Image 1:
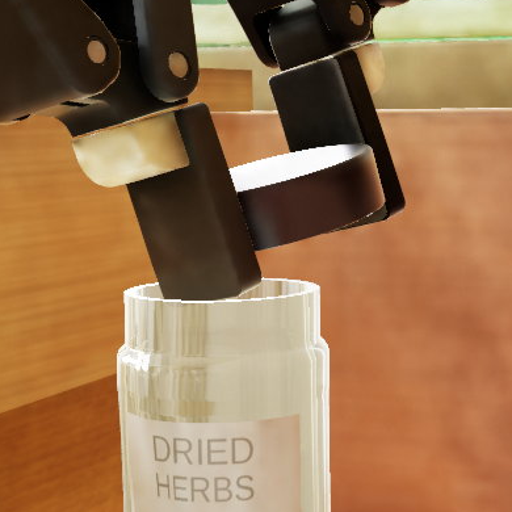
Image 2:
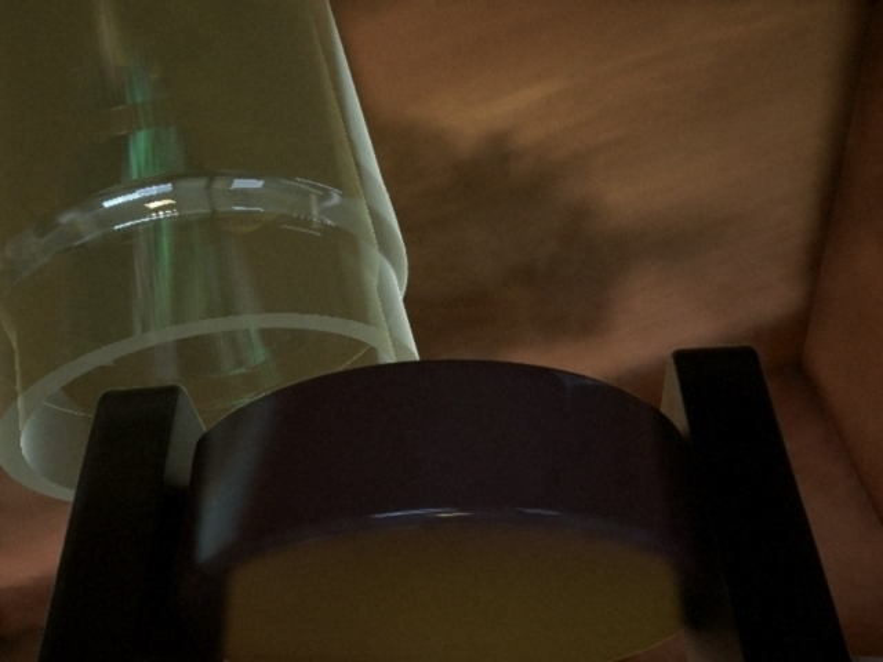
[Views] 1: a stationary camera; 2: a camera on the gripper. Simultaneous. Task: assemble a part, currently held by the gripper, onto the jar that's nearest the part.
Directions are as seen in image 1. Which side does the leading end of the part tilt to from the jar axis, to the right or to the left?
Right
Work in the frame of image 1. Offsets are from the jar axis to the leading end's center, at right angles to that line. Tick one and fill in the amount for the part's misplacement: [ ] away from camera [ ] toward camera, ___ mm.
Away from camera, 12.6 mm
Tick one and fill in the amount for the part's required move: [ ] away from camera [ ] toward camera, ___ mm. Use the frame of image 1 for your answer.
Toward camera, 12.6 mm
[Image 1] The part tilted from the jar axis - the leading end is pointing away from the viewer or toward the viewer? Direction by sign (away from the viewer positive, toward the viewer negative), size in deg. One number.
5
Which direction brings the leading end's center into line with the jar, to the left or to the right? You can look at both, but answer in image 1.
Left
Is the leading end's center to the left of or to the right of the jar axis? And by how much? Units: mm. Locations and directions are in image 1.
12.5 mm right
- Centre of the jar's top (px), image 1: (222, 288)
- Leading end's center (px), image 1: (282, 226)
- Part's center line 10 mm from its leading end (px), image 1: (270, 180)
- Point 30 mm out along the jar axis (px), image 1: (217, 137)
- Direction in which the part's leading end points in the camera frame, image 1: [0.23, 0.96, 0.15]
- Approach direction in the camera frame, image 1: [0.03, 1.00, 0.04]
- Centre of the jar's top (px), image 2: (222, 426)
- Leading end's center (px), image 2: (437, 488)
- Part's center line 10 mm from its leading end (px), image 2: (441, 598)
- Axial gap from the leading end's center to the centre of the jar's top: 10.9 mm
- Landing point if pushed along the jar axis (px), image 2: (408, 381)
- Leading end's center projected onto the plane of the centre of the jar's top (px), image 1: (284, 278)
